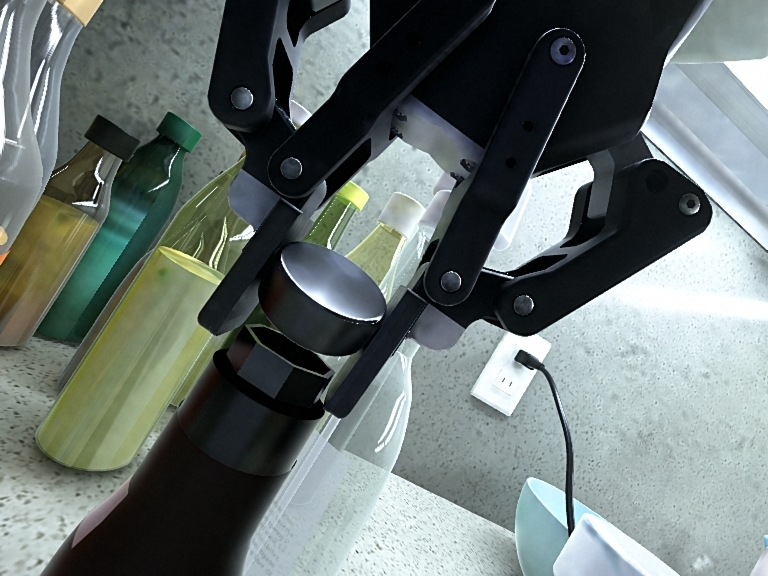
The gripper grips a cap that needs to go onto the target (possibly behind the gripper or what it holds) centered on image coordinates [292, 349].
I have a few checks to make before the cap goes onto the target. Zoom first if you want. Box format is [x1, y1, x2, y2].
[230, 240, 460, 470]
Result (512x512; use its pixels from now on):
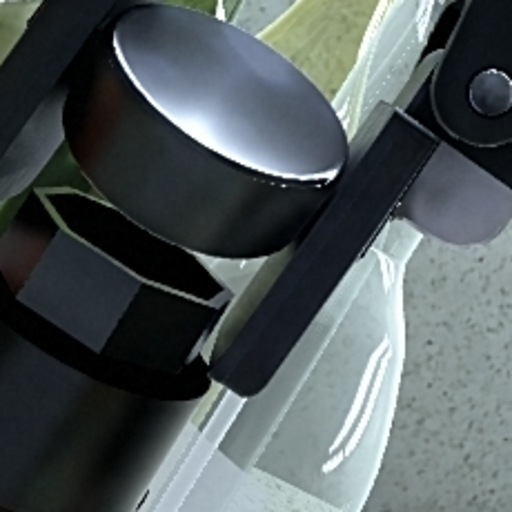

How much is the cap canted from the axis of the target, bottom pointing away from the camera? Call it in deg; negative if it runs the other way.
26

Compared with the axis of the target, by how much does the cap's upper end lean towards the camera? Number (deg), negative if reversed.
26

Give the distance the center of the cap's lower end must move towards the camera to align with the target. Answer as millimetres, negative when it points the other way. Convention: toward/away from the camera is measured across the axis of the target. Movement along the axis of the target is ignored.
3
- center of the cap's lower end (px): x=187, y=161
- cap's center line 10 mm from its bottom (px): x=227, y=101
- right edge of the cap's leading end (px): x=298, y=230
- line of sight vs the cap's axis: 57°
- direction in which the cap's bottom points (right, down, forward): [-0.55, 0.74, 0.40]
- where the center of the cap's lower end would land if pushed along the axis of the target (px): x=139, y=238
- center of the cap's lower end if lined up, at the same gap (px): x=187, y=165
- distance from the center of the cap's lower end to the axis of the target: 3 mm
